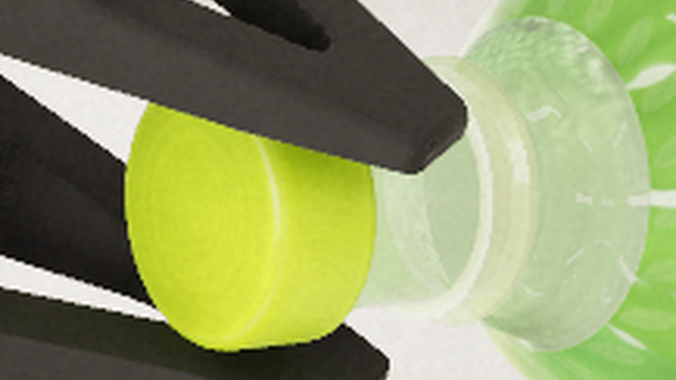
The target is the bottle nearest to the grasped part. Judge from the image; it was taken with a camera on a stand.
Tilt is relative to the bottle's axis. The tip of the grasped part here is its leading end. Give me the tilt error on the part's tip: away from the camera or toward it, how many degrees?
Away from the camera, 2°
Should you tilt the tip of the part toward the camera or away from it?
toward
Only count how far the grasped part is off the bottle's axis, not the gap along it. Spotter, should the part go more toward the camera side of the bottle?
No
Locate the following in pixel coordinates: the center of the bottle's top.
(337, 197)
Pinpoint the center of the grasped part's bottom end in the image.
(287, 201)
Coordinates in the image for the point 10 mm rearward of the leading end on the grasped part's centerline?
(211, 209)
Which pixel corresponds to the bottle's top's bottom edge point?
(347, 311)
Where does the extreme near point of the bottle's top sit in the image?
(407, 192)
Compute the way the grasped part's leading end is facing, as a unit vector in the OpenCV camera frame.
[0.82, -0.09, 0.57]
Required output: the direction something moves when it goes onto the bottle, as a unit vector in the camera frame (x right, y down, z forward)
[0.83, -0.07, 0.55]
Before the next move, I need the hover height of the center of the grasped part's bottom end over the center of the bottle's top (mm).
15 mm
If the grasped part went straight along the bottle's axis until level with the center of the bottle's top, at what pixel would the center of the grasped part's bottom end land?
(397, 192)
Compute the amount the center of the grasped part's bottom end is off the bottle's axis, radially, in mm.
11 mm
